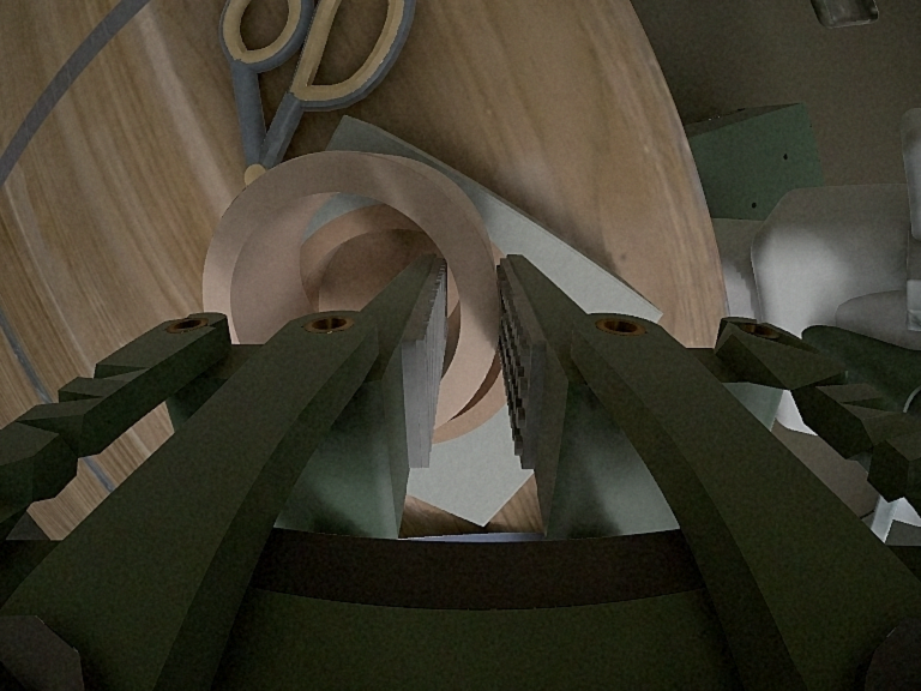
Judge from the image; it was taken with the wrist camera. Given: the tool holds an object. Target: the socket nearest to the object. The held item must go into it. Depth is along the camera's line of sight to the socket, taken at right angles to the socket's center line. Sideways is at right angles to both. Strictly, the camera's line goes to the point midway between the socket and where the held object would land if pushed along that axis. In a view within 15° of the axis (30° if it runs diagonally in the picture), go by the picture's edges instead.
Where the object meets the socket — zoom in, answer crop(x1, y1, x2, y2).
crop(130, 0, 660, 530)
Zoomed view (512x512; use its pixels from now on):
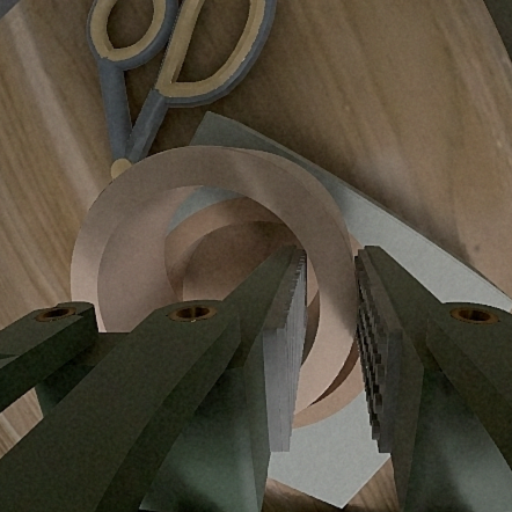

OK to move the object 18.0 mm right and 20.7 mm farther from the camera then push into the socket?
Yes. It's already straight, so go ahead.

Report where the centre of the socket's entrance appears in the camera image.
(259, 326)

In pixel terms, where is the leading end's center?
(241, 259)

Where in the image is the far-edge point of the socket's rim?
(217, 401)

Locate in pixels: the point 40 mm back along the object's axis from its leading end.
(211, 294)

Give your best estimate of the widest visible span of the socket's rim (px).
208 px

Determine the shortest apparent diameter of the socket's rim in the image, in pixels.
190 px

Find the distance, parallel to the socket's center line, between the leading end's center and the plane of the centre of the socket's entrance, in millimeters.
1.7 mm

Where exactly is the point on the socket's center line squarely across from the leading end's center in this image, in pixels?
(258, 328)

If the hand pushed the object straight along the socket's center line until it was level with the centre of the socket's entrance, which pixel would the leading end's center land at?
(242, 258)

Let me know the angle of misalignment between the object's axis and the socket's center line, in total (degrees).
1 degree
